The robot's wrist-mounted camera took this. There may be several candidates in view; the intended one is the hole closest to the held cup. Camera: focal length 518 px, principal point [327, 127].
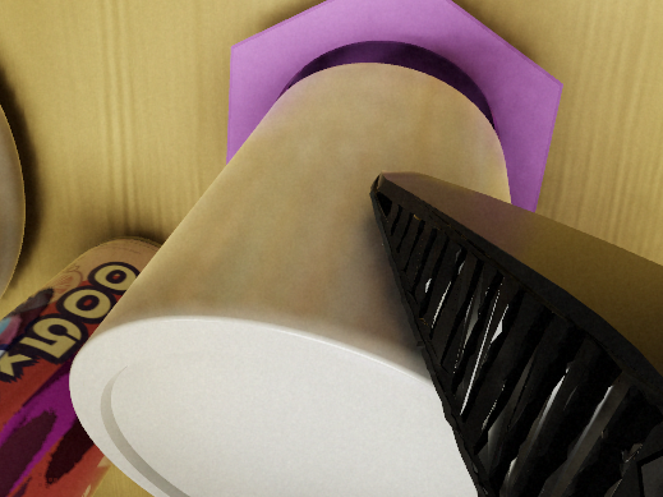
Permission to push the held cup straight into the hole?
No. Swing the held cup's back end 19 deg towards the camera, pivoting on its leading end. Then guide it straight in.

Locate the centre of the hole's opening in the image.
[378, 155]

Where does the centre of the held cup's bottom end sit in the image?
[376, 167]

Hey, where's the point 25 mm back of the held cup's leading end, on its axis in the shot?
[363, 221]

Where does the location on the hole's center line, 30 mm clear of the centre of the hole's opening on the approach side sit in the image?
[371, 187]

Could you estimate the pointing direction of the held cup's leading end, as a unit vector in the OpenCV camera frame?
[0.23, -0.54, 0.81]

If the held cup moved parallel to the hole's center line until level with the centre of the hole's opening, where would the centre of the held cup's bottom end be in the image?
[379, 155]

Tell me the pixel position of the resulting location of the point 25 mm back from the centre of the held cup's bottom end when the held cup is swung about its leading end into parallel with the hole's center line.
[370, 197]

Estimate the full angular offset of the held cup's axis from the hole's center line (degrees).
19
